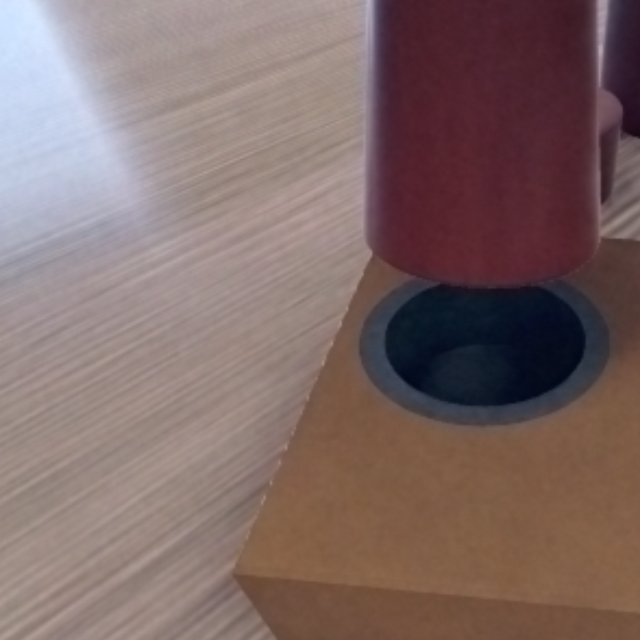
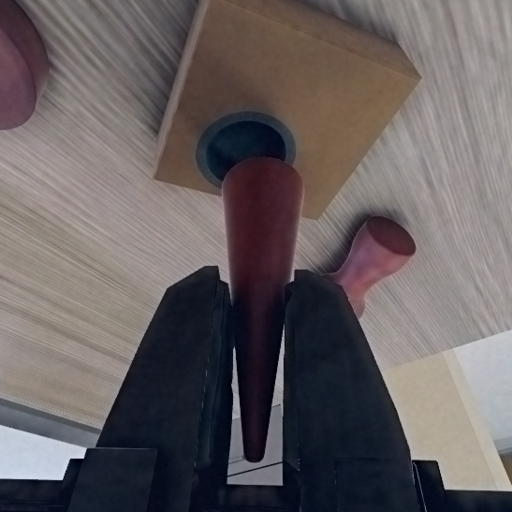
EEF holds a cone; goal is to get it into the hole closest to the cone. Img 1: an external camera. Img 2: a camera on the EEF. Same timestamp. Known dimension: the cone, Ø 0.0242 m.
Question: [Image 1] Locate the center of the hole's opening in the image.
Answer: (485, 335)
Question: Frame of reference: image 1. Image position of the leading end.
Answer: (483, 233)
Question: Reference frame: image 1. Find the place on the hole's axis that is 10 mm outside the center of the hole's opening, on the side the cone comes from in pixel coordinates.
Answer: (482, 265)
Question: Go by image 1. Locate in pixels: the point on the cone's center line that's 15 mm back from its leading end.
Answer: (483, 63)
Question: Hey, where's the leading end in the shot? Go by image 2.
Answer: (262, 191)
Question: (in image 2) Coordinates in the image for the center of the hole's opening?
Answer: (246, 156)
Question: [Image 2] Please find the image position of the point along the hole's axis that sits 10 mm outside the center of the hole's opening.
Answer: (248, 176)
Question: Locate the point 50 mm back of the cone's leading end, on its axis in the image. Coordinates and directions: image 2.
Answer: (259, 337)
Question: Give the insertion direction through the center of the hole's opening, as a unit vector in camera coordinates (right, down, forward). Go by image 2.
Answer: [-0.08, -0.75, 0.66]
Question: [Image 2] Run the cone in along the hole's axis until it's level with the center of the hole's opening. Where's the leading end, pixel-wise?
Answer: (257, 157)
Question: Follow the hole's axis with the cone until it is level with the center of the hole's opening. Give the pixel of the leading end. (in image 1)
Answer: (488, 355)
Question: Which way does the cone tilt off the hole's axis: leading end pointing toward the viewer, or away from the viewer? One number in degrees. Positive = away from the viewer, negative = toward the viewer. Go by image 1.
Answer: -7.2
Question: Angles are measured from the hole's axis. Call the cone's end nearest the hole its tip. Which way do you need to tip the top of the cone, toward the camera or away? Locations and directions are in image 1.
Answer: toward
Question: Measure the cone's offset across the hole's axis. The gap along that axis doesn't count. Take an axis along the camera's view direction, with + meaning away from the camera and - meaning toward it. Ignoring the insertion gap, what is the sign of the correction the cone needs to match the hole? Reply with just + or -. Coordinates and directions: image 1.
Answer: +
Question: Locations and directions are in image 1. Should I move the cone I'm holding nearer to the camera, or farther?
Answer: I should move it farther.
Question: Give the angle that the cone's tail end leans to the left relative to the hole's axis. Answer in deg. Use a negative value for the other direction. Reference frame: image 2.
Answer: 6.0
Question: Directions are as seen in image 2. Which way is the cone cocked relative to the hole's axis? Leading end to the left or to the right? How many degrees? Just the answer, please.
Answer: Right, 6.0 degrees
